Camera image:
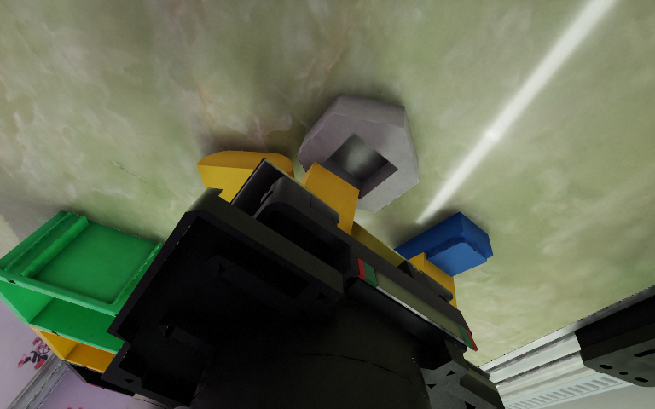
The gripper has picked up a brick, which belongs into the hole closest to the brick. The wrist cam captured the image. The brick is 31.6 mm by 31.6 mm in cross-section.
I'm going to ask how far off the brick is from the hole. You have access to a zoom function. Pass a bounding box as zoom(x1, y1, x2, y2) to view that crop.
zoom(240, 50, 460, 270)
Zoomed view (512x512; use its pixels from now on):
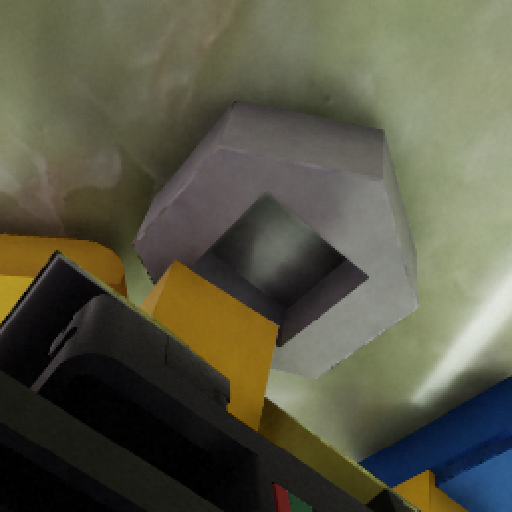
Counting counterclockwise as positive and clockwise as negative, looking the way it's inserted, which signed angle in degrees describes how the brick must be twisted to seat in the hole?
-5°
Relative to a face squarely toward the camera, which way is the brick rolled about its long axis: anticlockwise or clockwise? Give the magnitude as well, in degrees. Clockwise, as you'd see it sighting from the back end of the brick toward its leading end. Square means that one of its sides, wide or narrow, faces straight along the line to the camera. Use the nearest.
clockwise, 17°
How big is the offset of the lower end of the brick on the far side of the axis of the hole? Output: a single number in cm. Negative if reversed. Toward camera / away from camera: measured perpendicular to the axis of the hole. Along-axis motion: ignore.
2.12
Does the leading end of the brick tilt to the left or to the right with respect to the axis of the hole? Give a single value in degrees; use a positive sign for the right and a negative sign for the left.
0
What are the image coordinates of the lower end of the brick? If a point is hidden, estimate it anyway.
(195, 330)
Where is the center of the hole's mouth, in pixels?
(272, 276)
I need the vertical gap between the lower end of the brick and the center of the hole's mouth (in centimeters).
0.26 cm
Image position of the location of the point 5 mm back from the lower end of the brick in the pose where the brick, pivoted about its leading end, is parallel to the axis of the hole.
(191, 342)
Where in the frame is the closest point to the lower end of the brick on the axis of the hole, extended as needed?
(271, 283)
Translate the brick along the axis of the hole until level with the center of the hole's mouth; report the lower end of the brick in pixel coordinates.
(197, 324)
